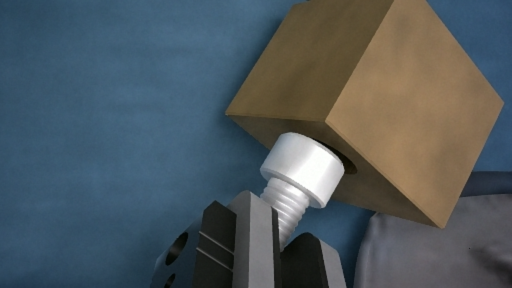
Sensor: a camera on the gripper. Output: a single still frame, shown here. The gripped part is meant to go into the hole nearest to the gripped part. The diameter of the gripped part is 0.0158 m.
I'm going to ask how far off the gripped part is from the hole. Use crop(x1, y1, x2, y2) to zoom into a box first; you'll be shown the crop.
crop(240, 90, 410, 260)
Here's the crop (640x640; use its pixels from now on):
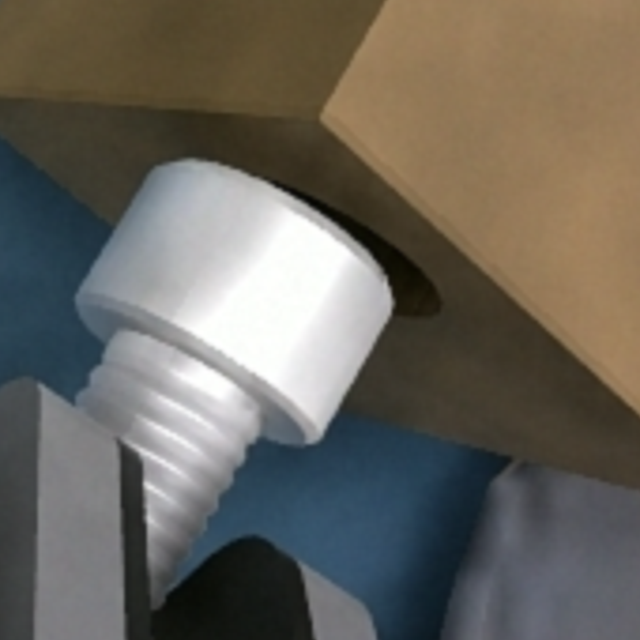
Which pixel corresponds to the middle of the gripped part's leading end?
(277, 228)
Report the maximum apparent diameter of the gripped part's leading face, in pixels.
278 px
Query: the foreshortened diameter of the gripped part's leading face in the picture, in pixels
76 px
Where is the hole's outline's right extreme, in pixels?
(439, 313)
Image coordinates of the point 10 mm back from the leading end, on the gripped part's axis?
(190, 376)
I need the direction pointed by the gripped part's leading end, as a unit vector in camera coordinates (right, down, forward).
[0.51, -0.83, 0.23]
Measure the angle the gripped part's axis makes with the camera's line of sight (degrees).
74°
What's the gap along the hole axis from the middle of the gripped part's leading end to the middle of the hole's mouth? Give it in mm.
2.9 mm
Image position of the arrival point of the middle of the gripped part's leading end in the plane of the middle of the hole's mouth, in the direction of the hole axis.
(301, 186)
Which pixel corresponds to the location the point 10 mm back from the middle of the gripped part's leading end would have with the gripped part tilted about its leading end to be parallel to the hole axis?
(192, 377)
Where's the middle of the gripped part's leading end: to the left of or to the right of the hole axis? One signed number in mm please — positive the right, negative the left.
-2.7
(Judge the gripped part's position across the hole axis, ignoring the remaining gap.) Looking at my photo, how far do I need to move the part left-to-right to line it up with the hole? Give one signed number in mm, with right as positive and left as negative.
+2.7 mm
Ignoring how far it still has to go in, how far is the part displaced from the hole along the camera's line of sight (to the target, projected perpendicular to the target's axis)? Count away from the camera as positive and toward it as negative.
-8.9 mm
